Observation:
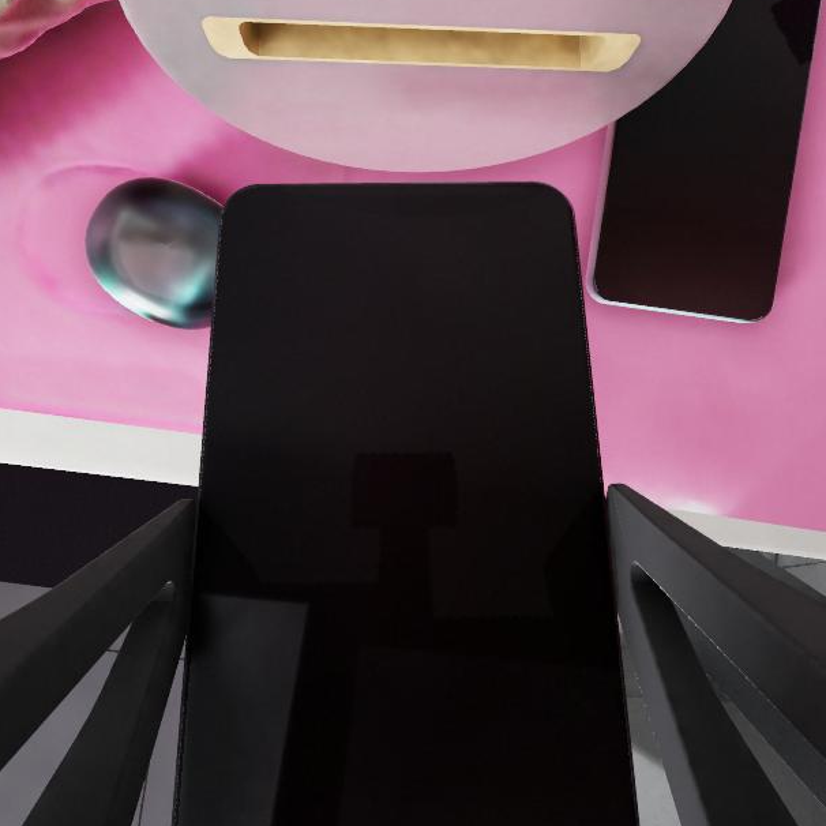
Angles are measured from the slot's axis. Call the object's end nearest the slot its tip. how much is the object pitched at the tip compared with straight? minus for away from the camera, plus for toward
-5°
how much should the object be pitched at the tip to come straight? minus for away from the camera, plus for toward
+5°
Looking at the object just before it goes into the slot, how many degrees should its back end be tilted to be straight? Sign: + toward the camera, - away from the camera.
-5°
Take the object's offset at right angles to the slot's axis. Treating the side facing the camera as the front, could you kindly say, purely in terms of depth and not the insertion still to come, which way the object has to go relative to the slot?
Toward the front
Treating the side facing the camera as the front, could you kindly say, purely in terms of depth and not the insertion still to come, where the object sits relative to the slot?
Behind it
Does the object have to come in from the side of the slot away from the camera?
Yes
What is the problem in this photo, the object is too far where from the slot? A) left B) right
A
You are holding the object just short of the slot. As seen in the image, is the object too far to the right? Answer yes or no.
No
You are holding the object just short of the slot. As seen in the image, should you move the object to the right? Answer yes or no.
Yes
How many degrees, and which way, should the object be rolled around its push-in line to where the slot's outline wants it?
3° clockwise.
